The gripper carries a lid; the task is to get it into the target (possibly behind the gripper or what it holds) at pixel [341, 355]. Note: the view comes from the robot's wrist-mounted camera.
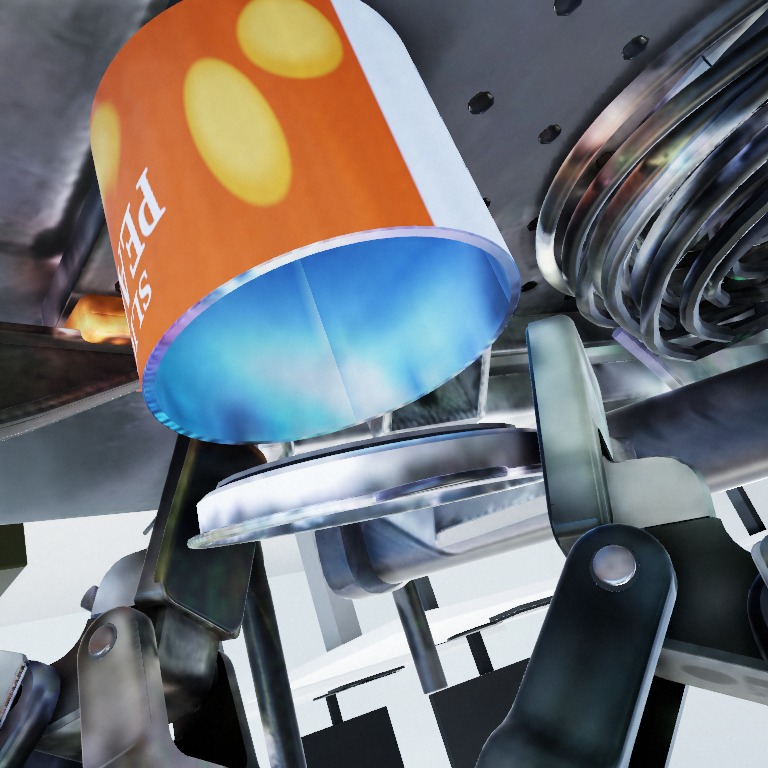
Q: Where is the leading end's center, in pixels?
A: (368, 460)
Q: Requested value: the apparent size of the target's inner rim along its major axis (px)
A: 374 px
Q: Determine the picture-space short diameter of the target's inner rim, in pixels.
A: 174 px
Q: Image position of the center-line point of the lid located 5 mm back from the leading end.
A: (374, 488)
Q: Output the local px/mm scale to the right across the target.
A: 6.0
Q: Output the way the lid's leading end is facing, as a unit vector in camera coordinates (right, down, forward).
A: [-0.20, -0.96, 0.22]
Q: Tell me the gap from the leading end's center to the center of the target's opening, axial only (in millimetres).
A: 15 mm
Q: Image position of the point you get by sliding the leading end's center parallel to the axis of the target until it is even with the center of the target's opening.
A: (344, 386)
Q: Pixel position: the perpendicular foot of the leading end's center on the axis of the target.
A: (368, 435)
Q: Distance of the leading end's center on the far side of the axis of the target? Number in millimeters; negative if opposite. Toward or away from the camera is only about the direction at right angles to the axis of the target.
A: +12
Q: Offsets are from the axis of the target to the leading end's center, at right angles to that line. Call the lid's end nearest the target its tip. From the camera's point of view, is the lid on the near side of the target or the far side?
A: The far side.
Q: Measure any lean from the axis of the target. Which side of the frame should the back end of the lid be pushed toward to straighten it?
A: Right
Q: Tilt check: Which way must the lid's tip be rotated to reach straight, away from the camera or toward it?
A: The tip must be rotated 11° away from the camera.
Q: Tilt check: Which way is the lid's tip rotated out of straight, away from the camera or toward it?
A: The tip is rotated 11° toward the camera.
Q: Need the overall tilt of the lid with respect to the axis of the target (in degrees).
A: 14°
